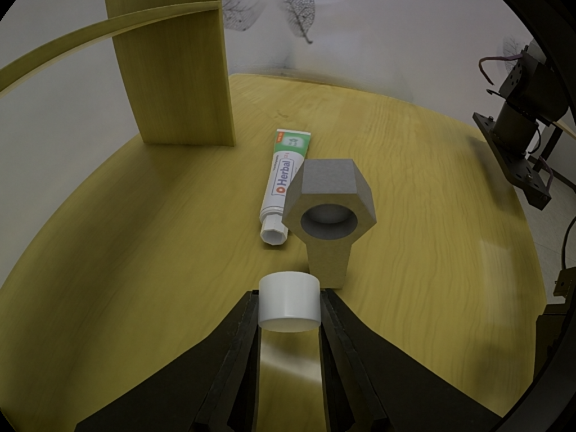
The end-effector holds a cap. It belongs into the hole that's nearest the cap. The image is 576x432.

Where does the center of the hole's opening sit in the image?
(329, 223)
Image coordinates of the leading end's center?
(289, 284)
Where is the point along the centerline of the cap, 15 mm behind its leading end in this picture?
(289, 318)
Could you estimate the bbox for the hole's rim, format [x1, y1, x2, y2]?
[300, 203, 357, 239]
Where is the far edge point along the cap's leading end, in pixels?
(290, 295)
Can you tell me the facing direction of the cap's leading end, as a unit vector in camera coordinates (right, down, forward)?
[0.00, -0.76, 0.65]
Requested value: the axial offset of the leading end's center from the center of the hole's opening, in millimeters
29.2 mm
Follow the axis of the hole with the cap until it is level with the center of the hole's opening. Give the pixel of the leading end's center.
(295, 229)
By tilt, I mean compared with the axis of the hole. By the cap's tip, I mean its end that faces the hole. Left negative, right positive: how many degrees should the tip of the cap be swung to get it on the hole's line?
6°
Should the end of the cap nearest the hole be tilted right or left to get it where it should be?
right
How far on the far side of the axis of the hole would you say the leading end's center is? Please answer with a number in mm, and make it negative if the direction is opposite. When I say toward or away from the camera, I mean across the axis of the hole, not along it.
6.0
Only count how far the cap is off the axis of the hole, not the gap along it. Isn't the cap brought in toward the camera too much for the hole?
No
